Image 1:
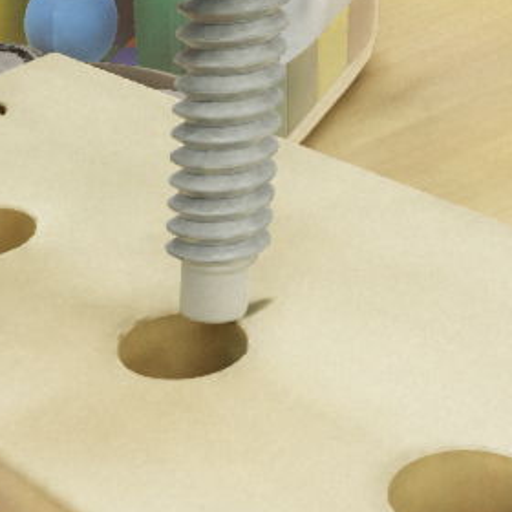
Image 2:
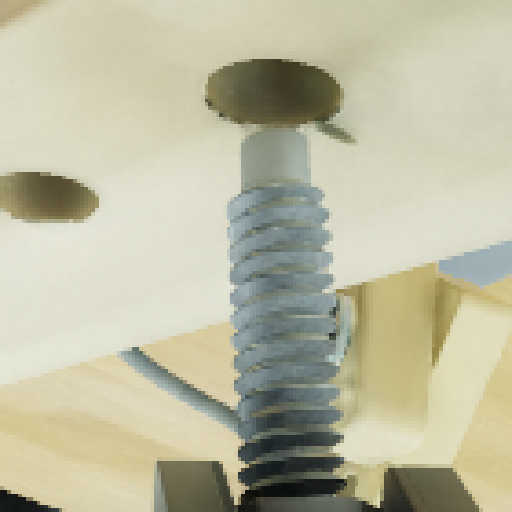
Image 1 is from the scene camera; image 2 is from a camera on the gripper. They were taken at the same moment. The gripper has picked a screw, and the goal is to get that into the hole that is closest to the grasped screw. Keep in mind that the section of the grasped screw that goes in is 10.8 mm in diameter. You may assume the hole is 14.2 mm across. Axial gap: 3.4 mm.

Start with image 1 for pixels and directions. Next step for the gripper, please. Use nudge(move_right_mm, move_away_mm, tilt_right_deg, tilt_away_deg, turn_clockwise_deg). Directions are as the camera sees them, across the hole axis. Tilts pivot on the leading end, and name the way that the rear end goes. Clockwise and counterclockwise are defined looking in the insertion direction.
nudge(-3.4, -0.2, -6, -8, 0)
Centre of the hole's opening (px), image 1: (182, 343)
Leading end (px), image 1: (212, 312)
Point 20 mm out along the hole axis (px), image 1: (173, 172)
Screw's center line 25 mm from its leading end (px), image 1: (229, 75)
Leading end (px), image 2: (273, 140)
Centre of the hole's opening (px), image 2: (273, 95)
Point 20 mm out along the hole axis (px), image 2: (255, 267)
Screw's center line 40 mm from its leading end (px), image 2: (293, 504)
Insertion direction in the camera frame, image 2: [0.14, -0.95, 0.28]
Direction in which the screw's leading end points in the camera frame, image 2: [-0.01, -0.97, 0.22]
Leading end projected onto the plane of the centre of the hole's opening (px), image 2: (276, 111)
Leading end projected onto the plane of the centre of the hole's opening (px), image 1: (213, 340)

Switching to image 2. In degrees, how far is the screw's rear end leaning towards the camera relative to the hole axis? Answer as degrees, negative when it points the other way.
-5

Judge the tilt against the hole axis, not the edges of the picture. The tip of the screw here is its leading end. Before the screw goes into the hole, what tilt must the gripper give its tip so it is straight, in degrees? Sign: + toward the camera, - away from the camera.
-5°

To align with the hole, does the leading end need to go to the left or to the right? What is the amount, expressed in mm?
Left, 0.6 mm
